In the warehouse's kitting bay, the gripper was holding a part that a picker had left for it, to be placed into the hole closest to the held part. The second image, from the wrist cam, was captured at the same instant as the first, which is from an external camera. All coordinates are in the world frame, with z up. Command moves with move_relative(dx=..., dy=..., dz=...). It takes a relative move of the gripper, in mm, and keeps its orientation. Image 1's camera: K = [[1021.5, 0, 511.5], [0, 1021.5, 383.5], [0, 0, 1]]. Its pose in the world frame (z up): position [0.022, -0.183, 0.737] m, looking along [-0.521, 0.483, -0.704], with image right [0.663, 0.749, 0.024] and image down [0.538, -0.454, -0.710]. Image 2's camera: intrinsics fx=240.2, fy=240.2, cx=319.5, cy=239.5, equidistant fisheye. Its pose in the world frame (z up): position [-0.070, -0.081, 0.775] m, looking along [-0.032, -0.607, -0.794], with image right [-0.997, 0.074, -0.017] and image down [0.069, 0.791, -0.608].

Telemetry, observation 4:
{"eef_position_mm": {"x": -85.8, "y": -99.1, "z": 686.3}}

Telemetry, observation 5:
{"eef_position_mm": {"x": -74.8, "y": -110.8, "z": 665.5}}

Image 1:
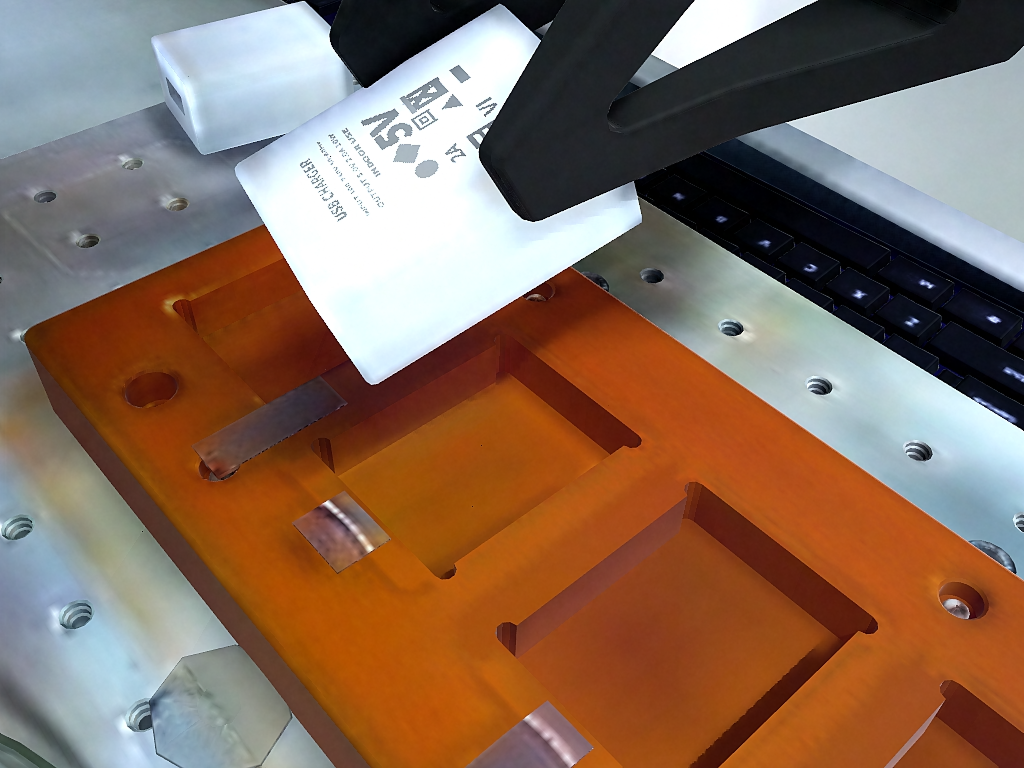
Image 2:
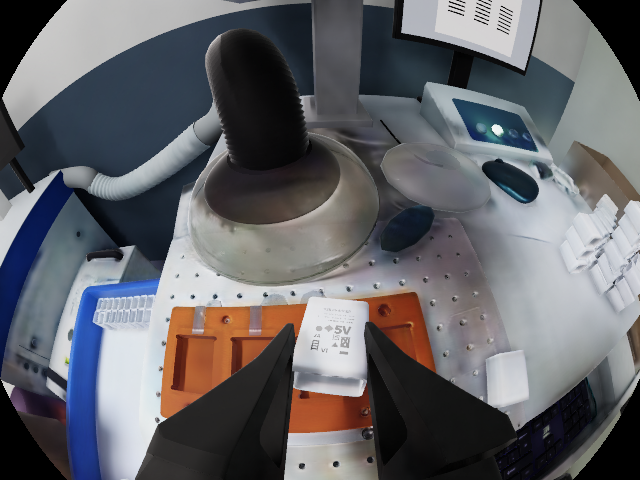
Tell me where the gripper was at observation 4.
{"x": -85.8, "y": -99.1, "z": 686.3}
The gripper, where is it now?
{"x": -74.8, "y": -110.8, "z": 665.5}
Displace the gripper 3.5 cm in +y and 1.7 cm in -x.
move_relative(dx=-17.0, dy=35.0, dz=0.0)
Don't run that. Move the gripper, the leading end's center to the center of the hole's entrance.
move_relative(dx=4.8, dy=-0.4, dz=-41.1)
